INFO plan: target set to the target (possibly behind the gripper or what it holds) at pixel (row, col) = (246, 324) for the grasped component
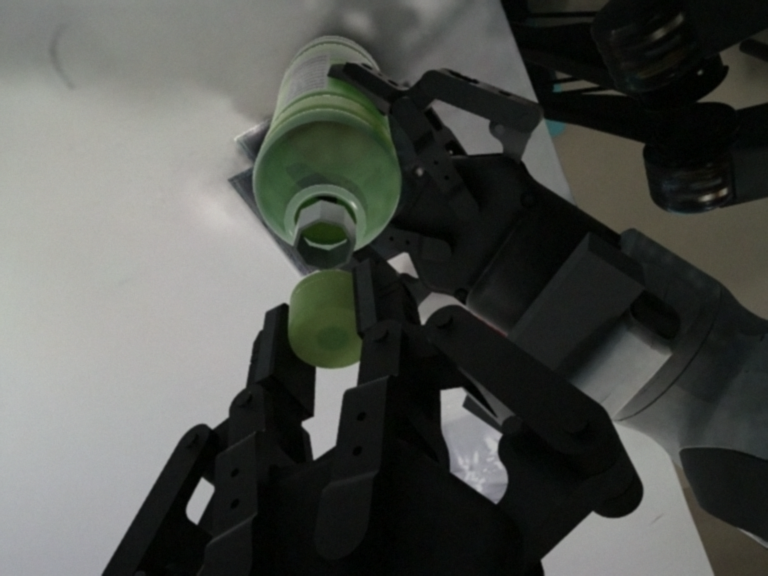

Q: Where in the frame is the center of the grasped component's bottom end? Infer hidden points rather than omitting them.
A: [332, 304]
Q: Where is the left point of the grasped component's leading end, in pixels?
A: [289, 303]
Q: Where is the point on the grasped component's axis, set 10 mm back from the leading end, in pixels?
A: [332, 322]
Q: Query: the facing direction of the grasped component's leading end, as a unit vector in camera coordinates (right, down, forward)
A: [-0.08, -0.59, 0.80]
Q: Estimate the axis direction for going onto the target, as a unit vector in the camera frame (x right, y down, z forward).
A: [-0.06, -0.57, 0.82]
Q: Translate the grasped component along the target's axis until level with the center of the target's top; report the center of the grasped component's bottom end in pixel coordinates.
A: [333, 262]
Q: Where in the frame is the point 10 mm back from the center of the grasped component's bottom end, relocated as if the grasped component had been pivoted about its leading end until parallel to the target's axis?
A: [331, 322]
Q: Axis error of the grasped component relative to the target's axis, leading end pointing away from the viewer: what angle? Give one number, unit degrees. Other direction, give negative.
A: -1.4
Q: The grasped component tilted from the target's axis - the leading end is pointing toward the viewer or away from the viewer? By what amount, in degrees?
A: 1.4° toward
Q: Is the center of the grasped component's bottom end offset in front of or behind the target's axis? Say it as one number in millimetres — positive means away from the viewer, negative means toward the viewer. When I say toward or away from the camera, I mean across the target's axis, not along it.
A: 7
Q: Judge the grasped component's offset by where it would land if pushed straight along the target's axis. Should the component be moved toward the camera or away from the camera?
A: toward the camera
